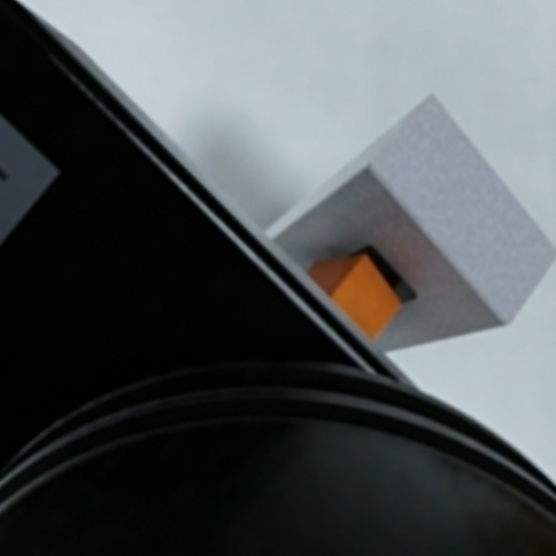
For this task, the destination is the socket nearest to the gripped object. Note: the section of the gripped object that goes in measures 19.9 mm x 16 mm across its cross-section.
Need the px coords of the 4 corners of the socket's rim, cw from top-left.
(328, 266), (371, 243), (419, 297), (372, 313)

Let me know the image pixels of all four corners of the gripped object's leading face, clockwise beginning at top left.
(316, 258), (366, 250), (405, 303), (353, 305)

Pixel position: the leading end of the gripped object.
(359, 280)

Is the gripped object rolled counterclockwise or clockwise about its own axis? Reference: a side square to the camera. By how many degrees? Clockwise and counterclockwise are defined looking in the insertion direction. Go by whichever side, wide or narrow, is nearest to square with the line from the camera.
Clockwise, 26°

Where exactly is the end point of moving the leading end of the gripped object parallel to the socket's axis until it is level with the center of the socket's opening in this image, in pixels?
(364, 273)

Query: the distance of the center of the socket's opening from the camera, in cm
15.4 cm

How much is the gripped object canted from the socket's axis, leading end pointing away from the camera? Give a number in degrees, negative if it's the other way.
-2

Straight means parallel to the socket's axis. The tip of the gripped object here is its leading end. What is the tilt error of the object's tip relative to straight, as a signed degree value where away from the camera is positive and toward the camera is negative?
-2°

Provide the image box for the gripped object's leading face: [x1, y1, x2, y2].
[316, 250, 405, 305]

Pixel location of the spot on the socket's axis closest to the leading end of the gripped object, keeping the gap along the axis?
(366, 287)

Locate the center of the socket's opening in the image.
(371, 281)

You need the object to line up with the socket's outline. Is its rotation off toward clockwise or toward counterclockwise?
It's off toward clockwise.

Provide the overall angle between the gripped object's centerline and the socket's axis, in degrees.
2°
